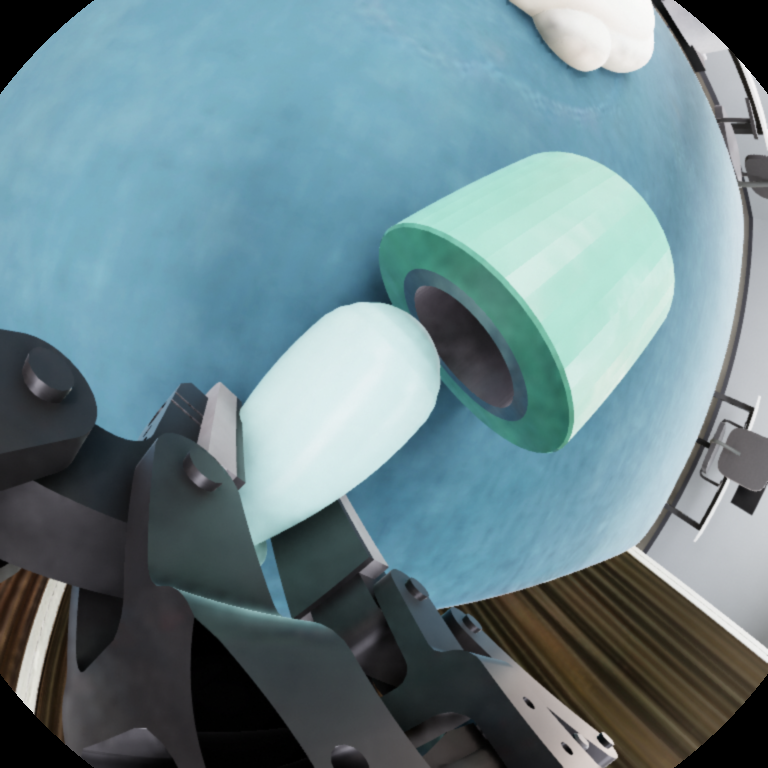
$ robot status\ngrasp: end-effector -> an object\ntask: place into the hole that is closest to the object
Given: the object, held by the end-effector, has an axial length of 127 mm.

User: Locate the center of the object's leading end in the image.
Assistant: (419, 325)

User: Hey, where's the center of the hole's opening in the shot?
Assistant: (461, 349)

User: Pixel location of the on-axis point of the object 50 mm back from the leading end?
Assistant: (260, 482)

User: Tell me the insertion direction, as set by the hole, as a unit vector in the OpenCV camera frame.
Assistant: [0.79, -0.61, 0.12]

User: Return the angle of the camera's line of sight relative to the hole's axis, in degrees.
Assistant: 69°

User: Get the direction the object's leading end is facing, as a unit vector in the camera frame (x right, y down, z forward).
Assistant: [0.71, -0.70, 0.09]

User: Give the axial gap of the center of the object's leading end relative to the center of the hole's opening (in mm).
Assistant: 4 mm

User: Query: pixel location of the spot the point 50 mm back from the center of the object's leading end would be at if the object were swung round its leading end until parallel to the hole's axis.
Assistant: (240, 462)

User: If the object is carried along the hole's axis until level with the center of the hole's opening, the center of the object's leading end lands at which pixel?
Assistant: (434, 314)

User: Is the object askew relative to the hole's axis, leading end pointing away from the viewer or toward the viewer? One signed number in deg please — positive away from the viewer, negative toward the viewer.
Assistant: -1
